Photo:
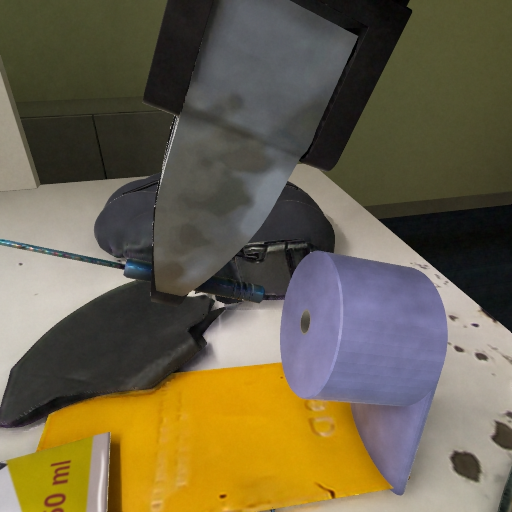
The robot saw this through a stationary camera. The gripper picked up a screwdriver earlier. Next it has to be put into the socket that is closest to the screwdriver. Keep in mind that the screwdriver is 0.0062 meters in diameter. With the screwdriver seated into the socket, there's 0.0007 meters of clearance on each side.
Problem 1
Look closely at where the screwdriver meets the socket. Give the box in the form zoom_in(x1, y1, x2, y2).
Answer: zoom_in(160, 220, 330, 390)
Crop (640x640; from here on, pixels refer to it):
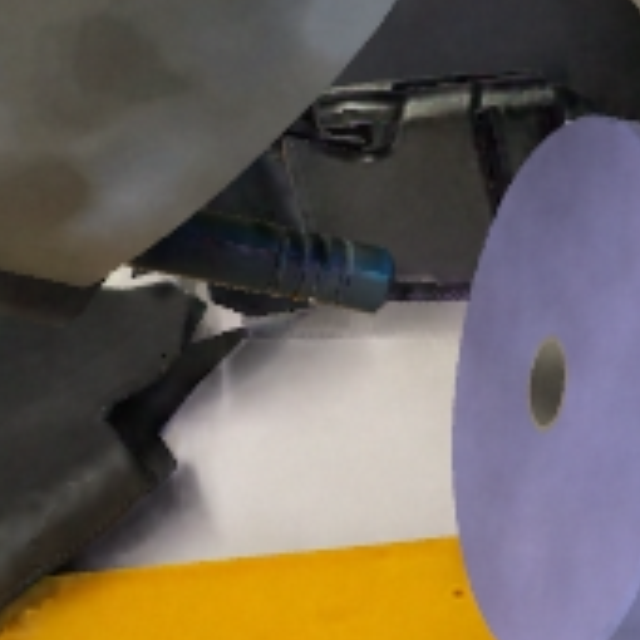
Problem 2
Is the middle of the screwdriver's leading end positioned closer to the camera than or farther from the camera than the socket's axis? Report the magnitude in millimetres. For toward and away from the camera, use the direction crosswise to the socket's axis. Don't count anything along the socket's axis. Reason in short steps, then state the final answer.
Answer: Leading end at [383, 281], socket at [546, 383]
Gap along the axis ≈ 15.4 mm
Pushed straight in, it lands at [540, 304]
Its miss has a component of 15.5 px farther from the camera
Scale that way ≈ 4.34 px/mm
Offset = 15.5 / 4.34 = 3.6 mm
Answer: farther, 3.6 mm
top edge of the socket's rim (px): [551, 341]
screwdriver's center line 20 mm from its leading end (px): [168, 238]
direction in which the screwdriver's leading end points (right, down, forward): [0.93, 0.22, 0.30]
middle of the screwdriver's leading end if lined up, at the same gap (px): [384, 362]
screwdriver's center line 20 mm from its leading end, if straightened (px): [164, 250]
